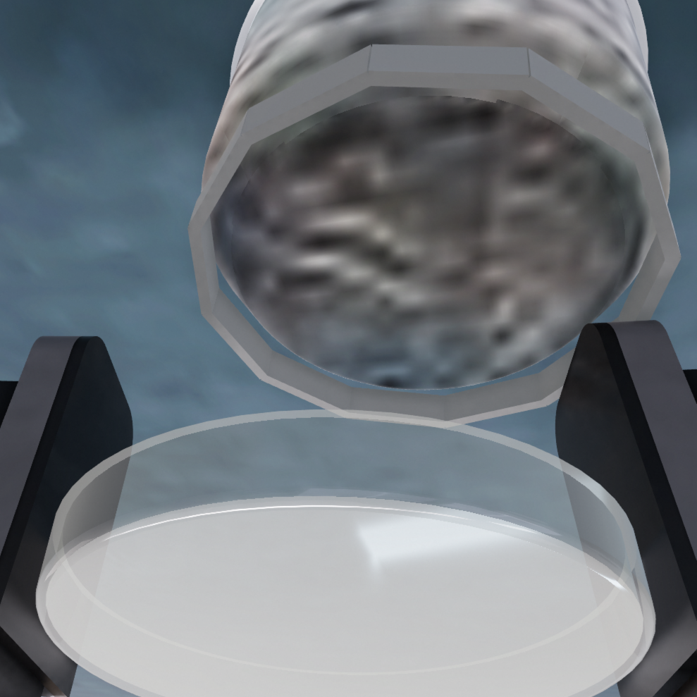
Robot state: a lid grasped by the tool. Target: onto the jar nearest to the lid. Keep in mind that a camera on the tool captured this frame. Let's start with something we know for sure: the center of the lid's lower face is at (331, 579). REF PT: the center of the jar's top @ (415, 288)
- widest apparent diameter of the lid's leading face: 585 px
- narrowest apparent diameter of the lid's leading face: 265 px
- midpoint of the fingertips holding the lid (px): (333, 388)
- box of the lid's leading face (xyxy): [52, 409, 636, 674]
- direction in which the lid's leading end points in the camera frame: [0.08, -0.79, 0.61]
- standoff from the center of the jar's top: 0.0294 m
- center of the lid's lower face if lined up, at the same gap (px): (402, 518)
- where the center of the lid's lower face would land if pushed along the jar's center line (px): (355, 368)
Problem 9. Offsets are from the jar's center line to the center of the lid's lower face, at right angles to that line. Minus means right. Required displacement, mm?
-6.2 mm
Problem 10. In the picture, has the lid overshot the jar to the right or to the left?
It has overshot to the left.
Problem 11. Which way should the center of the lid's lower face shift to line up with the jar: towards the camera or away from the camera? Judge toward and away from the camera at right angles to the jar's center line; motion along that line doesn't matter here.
towards
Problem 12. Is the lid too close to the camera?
No.
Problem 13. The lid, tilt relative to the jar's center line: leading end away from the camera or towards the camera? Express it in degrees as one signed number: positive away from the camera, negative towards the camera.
0
